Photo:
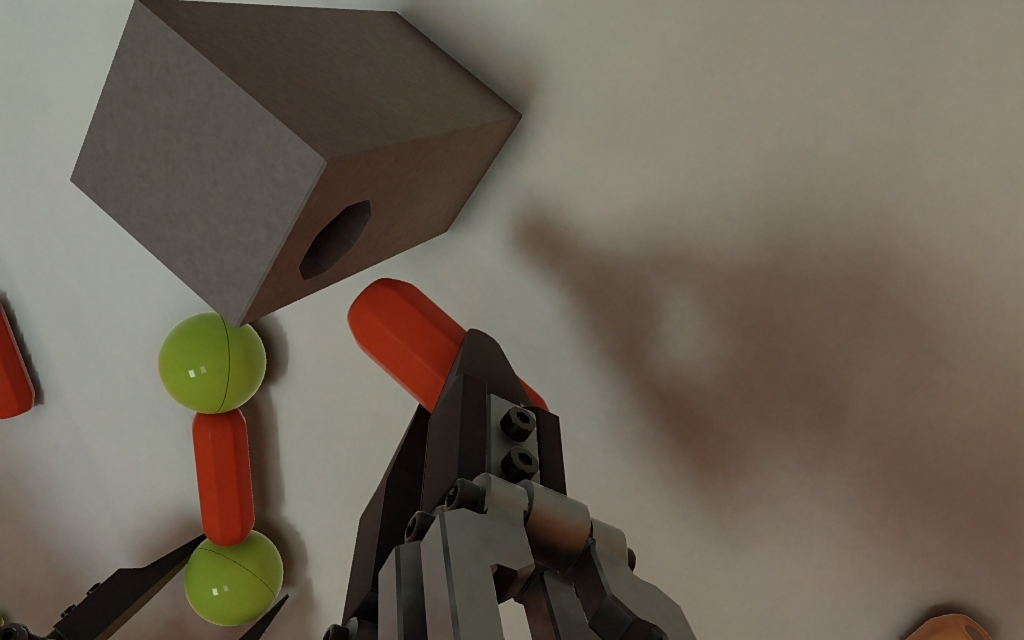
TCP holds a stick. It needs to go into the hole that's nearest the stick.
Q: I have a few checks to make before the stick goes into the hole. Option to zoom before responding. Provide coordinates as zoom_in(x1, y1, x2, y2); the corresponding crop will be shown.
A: zoom_in(190, 130, 500, 440)
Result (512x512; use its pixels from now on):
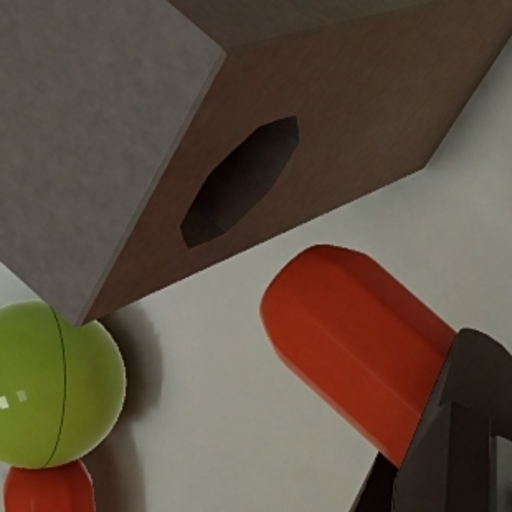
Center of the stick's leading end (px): (291, 278)
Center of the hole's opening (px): (241, 182)
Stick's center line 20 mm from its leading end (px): (398, 374)
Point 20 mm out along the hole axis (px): (355, 280)
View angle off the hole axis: 71 deg
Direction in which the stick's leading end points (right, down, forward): [-0.75, -0.64, 0.17]
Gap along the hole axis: 1.16 cm
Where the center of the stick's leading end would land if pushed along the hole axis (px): (228, 223)

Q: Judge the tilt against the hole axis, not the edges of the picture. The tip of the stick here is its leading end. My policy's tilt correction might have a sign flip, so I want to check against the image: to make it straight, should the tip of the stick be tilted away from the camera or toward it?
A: The tip should be tilted toward the camera.

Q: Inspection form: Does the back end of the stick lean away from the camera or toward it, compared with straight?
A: The back end leans 4° toward the camera.

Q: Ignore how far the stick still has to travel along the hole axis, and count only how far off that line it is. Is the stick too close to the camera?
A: No.
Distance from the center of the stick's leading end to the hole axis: 0.91 cm
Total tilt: 4 deg
